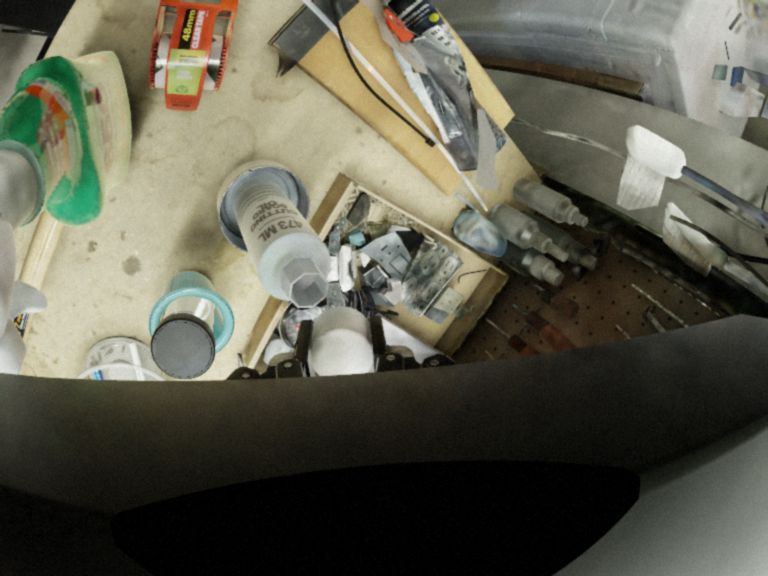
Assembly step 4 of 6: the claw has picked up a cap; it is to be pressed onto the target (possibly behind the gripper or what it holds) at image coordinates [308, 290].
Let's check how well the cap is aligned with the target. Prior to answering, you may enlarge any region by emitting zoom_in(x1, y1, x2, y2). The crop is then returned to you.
zoom_in(280, 250, 430, 400)
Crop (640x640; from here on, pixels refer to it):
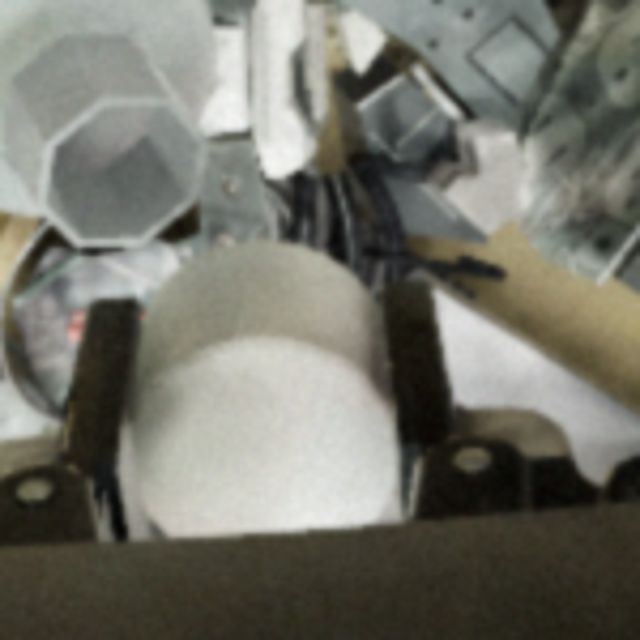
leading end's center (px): (263, 351)
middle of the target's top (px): (122, 174)
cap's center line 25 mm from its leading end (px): (262, 458)
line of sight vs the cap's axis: 30 degrees
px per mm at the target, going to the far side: 5.6
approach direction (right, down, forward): [-0.46, -0.51, 0.73]
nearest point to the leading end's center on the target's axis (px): (218, 333)
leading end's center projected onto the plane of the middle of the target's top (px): (163, 193)

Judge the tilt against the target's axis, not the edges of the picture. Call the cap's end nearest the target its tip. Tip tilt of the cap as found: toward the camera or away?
As found, the tip is tilted 19° away from the camera.

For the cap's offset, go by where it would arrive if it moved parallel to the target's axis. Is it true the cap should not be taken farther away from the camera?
Yes

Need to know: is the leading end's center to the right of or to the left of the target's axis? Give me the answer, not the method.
right

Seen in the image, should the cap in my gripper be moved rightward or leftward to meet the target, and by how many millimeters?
Leftward, 3.6 mm

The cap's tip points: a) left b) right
b

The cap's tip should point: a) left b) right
a
